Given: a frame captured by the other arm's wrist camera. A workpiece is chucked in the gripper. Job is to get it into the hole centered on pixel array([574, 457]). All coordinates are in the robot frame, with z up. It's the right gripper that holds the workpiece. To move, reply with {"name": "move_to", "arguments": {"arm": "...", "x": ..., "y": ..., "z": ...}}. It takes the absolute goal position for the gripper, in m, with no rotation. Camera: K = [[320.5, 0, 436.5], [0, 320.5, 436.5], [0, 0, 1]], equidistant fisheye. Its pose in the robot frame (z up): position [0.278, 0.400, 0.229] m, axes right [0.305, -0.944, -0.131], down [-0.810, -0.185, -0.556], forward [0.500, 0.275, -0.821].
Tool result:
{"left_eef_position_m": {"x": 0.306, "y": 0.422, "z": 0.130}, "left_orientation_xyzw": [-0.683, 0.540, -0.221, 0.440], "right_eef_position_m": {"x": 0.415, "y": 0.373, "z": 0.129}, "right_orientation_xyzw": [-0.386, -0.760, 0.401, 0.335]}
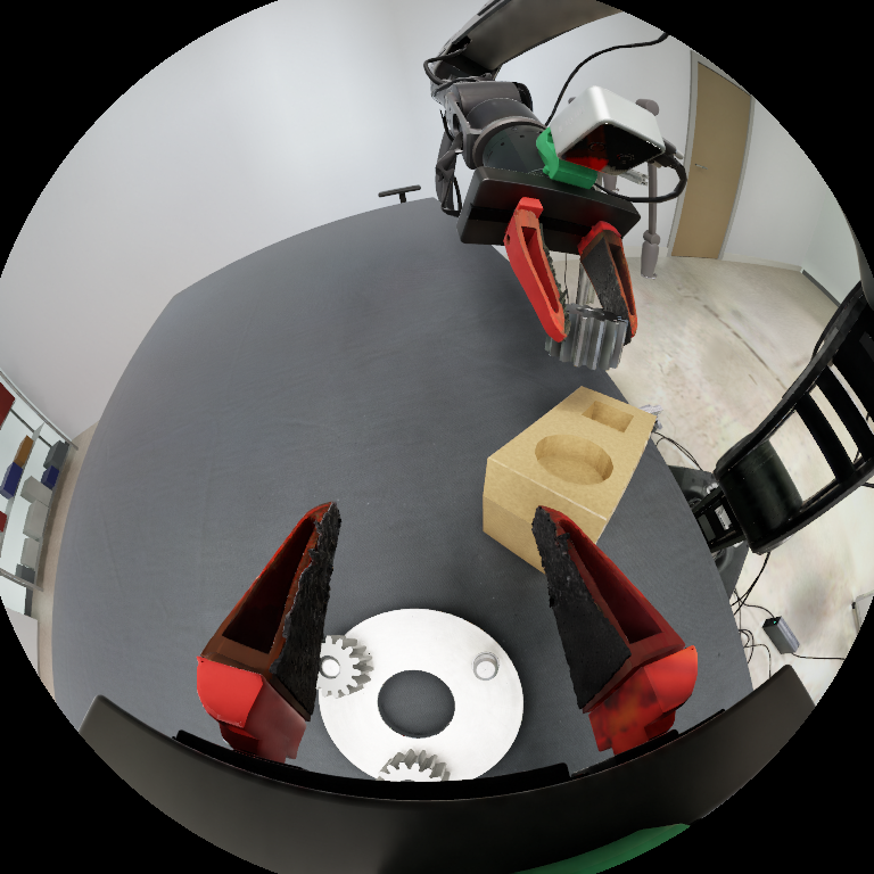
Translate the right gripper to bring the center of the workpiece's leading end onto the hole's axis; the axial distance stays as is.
{"name": "move_to", "arguments": {"arm": "right", "x": 0.385, "y": 0.369, "z": 0.142}}
